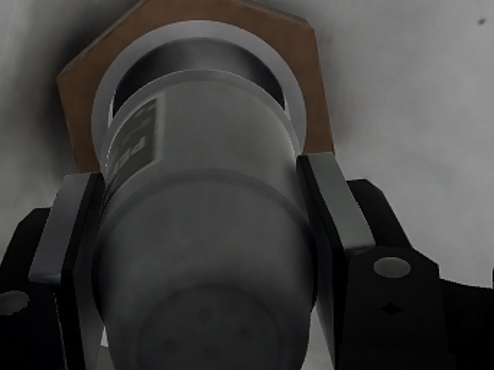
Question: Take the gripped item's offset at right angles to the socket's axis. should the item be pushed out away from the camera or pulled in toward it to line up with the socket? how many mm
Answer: pulled in toward the camera, 2.5 mm
